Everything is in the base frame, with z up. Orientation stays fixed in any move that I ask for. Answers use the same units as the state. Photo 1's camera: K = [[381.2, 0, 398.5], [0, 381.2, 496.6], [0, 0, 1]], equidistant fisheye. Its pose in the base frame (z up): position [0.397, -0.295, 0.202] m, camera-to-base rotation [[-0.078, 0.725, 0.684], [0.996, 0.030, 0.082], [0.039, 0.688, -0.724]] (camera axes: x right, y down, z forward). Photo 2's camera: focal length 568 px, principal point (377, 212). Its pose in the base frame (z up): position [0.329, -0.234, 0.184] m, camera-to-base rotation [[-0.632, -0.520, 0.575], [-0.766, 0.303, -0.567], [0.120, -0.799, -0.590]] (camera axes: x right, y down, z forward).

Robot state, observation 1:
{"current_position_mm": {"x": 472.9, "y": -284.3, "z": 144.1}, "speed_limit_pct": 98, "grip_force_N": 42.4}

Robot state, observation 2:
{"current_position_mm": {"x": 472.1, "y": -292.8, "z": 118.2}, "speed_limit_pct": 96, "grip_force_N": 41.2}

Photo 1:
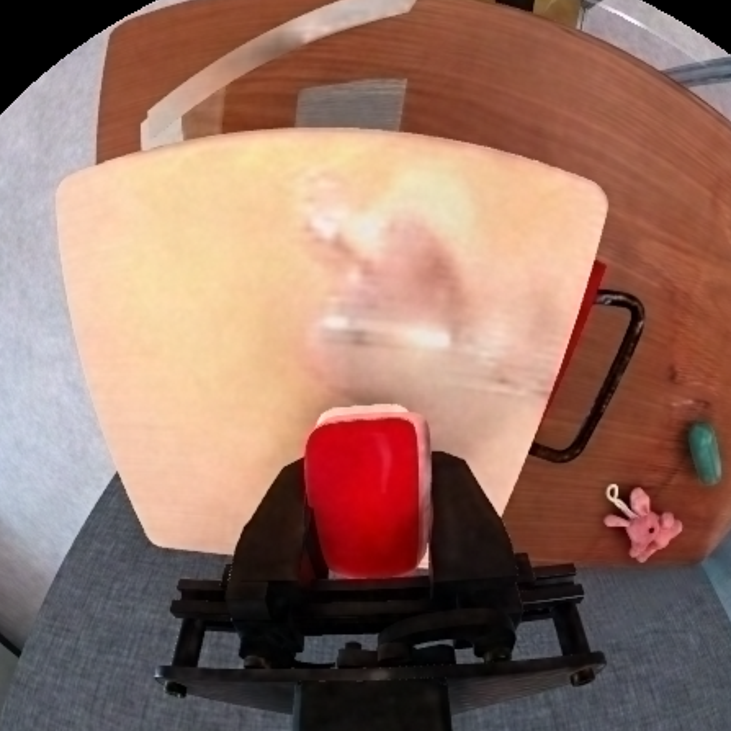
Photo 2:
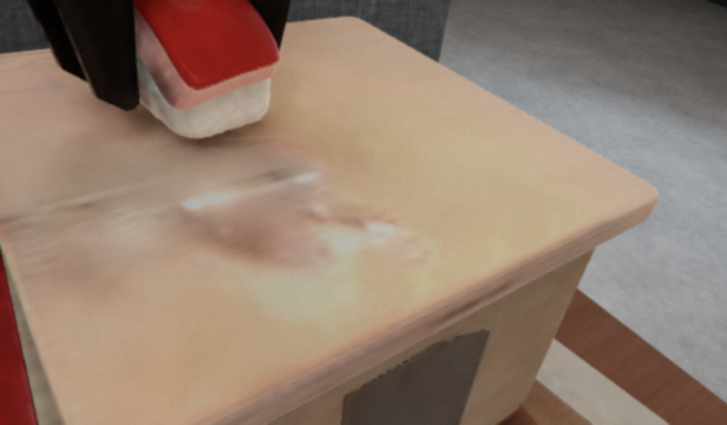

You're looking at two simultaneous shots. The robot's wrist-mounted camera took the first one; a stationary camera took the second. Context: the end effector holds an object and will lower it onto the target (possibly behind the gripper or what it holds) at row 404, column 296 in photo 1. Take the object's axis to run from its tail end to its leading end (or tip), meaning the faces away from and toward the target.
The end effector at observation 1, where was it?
{"x": 472.9, "y": -284.3, "z": 144.1}
